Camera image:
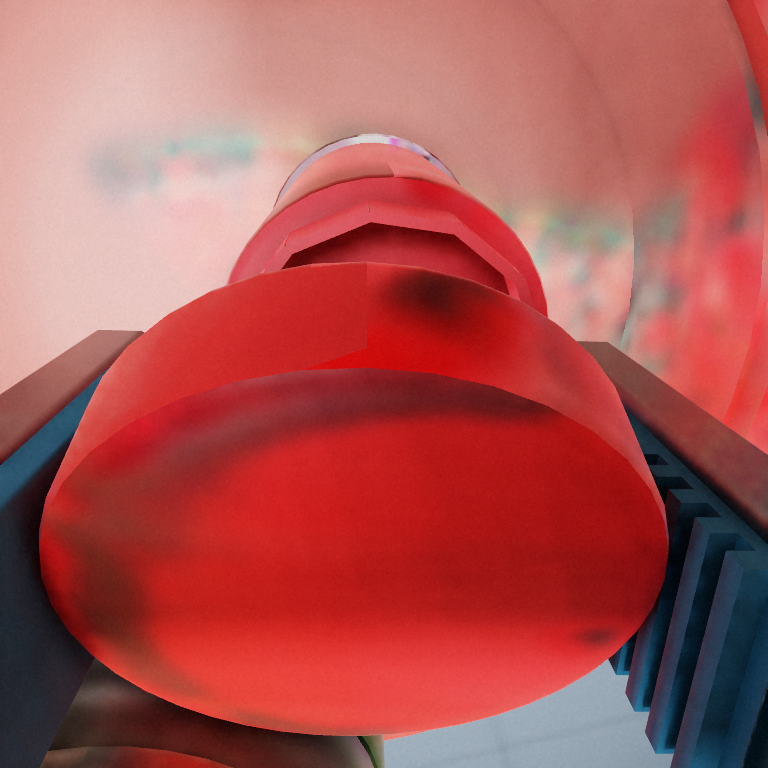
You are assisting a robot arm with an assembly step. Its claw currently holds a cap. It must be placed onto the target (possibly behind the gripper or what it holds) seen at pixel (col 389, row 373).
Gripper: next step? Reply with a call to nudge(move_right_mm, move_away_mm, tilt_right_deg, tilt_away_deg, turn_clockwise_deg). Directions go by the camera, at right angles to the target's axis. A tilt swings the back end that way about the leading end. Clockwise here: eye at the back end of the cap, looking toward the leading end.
nudge(4.0, 0.1, 2, -15, 0)

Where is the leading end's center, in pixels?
[359, 490]

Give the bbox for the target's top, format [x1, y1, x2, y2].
[230, 212, 544, 506]

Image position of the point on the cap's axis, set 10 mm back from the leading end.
[358, 587]

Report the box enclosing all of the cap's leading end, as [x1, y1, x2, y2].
[88, 256, 625, 630]

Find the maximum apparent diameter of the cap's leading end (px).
539 px

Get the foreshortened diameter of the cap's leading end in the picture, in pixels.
373 px

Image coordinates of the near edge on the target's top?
[379, 211]

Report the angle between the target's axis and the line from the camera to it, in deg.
22.8 degrees

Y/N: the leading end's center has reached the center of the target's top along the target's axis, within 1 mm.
No

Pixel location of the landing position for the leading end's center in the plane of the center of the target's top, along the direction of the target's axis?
[358, 375]

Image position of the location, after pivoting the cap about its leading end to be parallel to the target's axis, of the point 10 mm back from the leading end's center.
[360, 562]

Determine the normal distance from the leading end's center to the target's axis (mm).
4 mm
